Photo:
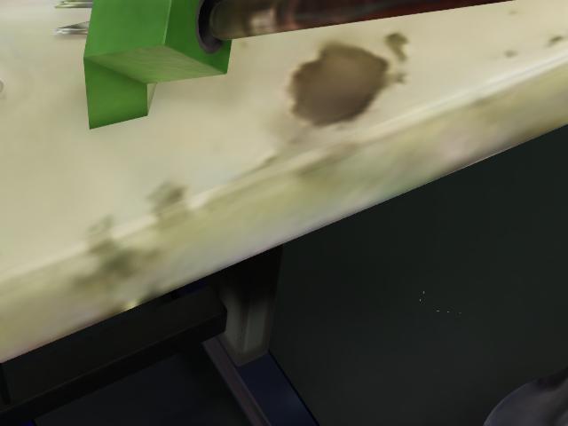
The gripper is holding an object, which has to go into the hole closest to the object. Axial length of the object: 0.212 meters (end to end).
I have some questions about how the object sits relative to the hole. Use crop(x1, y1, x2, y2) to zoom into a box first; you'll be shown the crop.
crop(160, 0, 340, 180)
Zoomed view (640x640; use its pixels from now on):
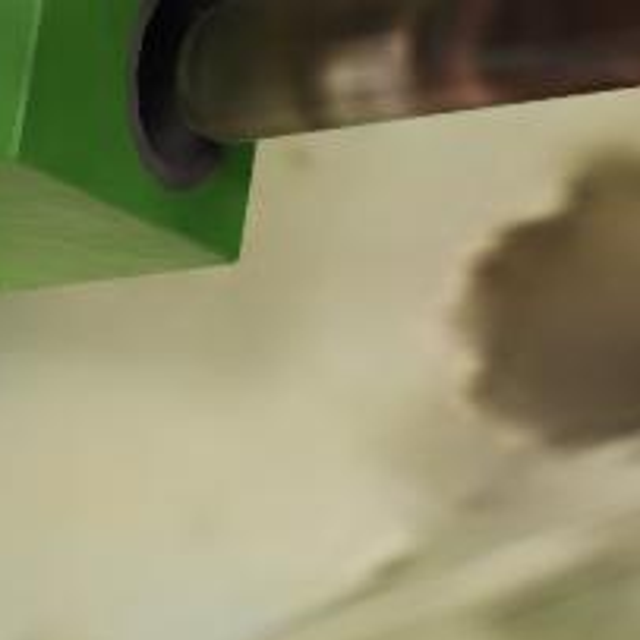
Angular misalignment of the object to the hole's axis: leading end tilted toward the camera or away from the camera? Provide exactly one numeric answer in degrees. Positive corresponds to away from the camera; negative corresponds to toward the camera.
6.0
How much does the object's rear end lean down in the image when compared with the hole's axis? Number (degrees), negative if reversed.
0.6
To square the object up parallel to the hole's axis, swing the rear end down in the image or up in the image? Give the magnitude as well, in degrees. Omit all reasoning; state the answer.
up, 0.6°
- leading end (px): (201, 71)
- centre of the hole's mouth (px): (183, 77)
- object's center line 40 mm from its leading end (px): (552, 15)
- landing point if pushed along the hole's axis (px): (181, 75)
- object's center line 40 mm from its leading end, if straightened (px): (588, 4)
